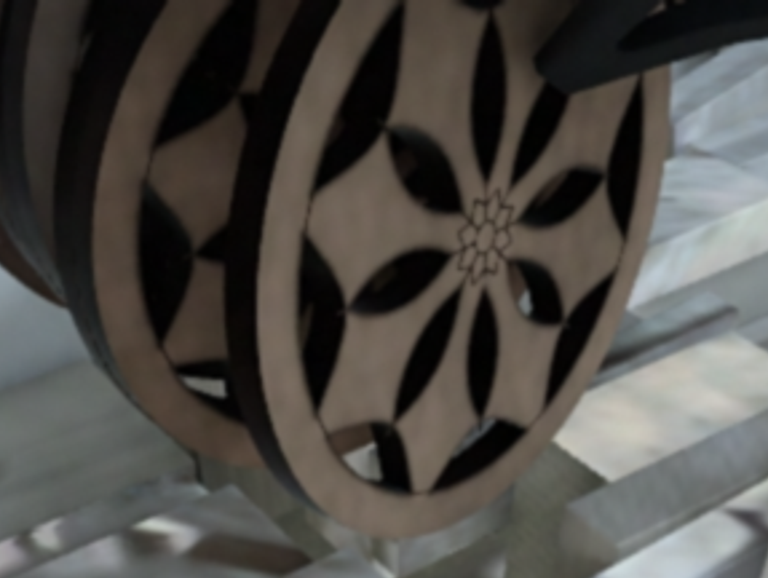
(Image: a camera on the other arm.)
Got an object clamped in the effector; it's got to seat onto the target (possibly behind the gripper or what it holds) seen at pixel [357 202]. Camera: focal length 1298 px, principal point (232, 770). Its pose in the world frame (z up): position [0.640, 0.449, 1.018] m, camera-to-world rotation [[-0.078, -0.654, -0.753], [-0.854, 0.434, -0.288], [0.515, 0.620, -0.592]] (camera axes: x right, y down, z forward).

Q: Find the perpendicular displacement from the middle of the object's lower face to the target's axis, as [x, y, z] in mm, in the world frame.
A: [-0.8, 7.6, 0.0]
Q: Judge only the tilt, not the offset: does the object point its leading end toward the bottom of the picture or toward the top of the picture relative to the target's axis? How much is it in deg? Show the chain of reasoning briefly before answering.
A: Leading end at (450, 228)
10 mm back along its center line: (486, 237)
If it were straight, that would be at (479, 246)
The difference has a component of 11.0 px toward the top of the picture
At about 5.08 px/mm, that's 11.0 / 5.08 = 2.2 mm
Its tail end leans asin(2.2 / 10) = 13° that way, so its leading end points toward the bottom of the picture
Answer: 13 degrees down
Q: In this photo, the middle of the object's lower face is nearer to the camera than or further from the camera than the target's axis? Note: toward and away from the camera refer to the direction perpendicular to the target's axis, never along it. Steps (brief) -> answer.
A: Leading end at (450, 228), target at (357, 202)
Gap along the axis ≈ 25.0 mm
Pushed straight on, it lands at (384, 188)
Its miss has a component of 17.3 px further from the camera
Scale that way ≈ 3.23 px/mm
Offset = 17.3 / 3.23 = 5.4 mm
Answer: further
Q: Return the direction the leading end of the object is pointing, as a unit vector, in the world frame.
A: [-0.10, 0.22, -0.97]
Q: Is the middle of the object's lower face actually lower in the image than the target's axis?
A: no
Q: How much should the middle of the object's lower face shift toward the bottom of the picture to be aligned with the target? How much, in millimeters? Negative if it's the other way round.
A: 5.4
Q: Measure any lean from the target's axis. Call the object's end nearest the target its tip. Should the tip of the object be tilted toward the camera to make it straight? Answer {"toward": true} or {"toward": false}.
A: {"toward": false}
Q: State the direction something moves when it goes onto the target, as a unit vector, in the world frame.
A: [0.00, 0.00, -1.00]
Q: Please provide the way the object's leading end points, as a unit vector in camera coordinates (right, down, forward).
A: [-0.68, -0.44, 0.59]
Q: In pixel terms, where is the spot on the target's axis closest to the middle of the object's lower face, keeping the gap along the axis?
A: (422, 243)
